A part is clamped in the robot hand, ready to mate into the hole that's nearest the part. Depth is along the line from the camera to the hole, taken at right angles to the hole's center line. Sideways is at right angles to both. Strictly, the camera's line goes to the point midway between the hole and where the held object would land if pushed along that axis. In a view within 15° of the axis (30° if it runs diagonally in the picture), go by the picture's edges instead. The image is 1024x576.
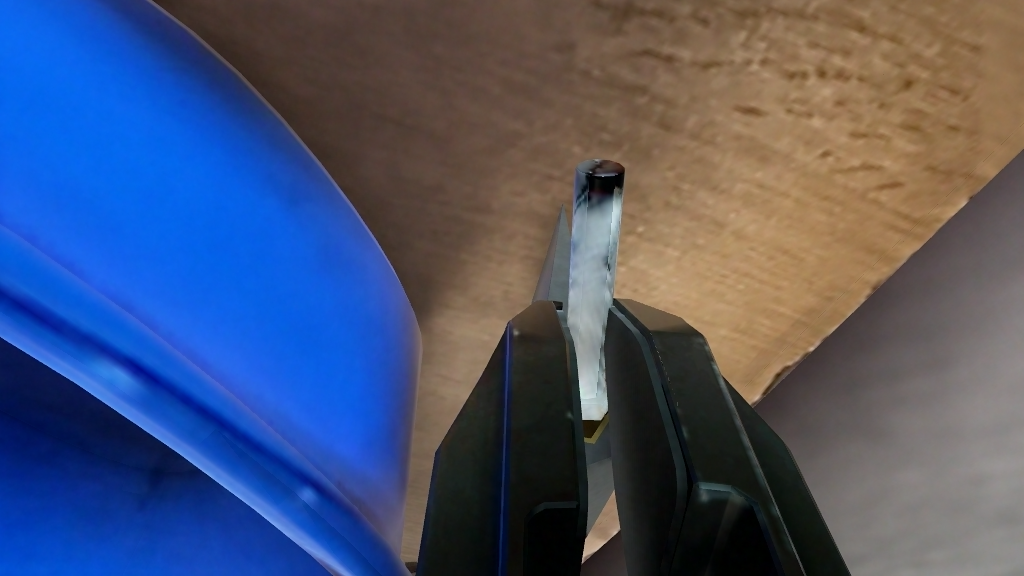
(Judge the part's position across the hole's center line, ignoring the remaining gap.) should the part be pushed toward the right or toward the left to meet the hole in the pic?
toward the left
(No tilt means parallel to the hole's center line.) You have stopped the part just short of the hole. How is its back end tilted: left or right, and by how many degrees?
Left, 15°
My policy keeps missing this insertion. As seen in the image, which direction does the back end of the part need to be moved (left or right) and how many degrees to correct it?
Right, 15 degrees
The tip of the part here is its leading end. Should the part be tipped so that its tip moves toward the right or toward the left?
Its tip should move toward the left.
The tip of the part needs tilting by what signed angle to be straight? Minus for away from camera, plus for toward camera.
-4°
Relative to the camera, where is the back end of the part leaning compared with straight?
Away from the camera
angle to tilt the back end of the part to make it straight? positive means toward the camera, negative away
+4°
